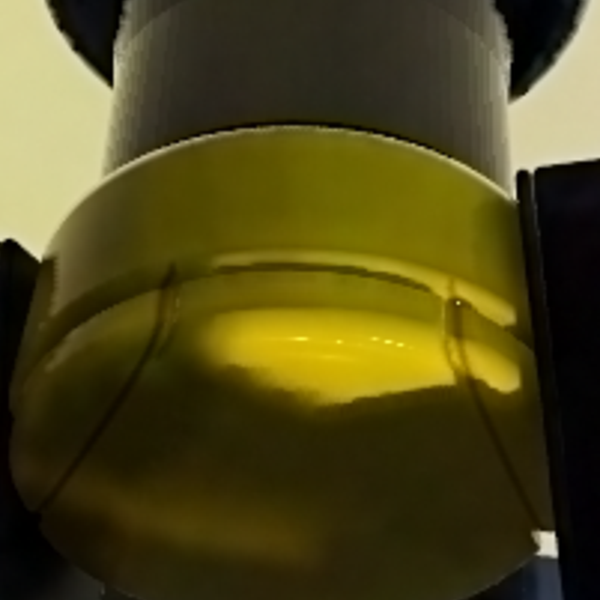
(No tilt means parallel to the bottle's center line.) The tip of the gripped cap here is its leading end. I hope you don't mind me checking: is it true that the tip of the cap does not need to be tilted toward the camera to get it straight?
No
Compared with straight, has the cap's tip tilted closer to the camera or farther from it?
Farther from the camera.
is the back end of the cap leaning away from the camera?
no
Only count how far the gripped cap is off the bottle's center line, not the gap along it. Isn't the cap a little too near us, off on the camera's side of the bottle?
No
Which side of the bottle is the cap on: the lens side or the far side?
the far side
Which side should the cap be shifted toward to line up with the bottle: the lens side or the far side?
the lens side
